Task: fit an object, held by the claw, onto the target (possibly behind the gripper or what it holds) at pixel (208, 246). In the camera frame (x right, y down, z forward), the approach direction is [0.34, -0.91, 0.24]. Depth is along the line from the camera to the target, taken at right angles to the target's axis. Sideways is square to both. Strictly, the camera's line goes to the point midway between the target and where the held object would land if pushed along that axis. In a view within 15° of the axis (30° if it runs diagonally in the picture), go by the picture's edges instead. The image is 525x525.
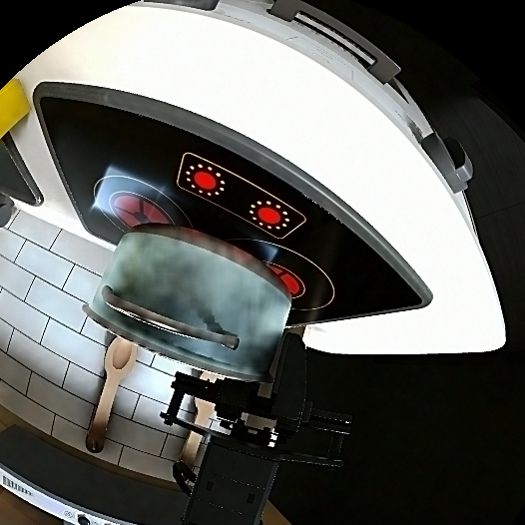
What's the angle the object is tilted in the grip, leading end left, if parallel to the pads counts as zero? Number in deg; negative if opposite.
-7
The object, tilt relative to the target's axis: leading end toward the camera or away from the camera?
Toward
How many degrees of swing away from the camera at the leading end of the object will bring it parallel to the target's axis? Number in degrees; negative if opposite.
9
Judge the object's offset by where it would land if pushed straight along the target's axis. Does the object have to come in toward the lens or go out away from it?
out
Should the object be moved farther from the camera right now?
Yes
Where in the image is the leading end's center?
[210, 263]
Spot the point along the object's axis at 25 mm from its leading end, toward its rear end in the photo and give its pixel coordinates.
[194, 300]
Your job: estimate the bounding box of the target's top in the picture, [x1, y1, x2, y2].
[36, 95, 425, 325]
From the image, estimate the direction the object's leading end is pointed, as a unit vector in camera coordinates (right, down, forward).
[0.36, -0.93, 0.08]
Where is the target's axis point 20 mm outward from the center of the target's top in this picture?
[196, 269]
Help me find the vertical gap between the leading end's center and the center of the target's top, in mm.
21.0
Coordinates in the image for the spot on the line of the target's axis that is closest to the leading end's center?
[196, 270]
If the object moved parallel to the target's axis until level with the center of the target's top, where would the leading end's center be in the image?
[222, 237]
